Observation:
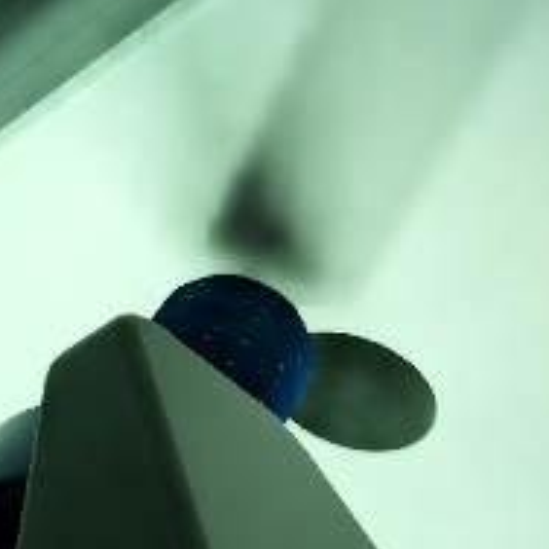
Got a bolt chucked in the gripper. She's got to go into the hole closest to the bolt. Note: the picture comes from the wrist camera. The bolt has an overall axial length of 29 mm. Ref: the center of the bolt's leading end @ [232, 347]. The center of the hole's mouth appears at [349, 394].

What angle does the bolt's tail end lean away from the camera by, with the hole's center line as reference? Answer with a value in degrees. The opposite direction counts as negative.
-25

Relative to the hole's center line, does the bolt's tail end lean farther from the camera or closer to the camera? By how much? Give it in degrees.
closer, 25°

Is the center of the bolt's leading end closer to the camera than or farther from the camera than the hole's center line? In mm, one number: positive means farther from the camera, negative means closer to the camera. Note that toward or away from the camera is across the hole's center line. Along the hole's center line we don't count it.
-5

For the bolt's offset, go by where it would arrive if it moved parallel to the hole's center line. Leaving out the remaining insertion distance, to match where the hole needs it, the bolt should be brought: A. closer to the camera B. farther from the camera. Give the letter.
B

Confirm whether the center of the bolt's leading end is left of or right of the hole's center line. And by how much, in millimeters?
left, 6 mm

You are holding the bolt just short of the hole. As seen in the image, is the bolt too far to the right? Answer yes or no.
No

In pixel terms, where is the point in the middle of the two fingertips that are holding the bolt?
[26, 500]

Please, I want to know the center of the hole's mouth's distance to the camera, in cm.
11.6 cm

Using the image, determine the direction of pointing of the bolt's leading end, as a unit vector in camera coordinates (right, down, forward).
[0.30, -0.36, 0.88]

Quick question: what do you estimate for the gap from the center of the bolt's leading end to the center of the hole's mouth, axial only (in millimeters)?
4 mm

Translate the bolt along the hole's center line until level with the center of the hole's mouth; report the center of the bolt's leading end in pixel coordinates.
[254, 294]
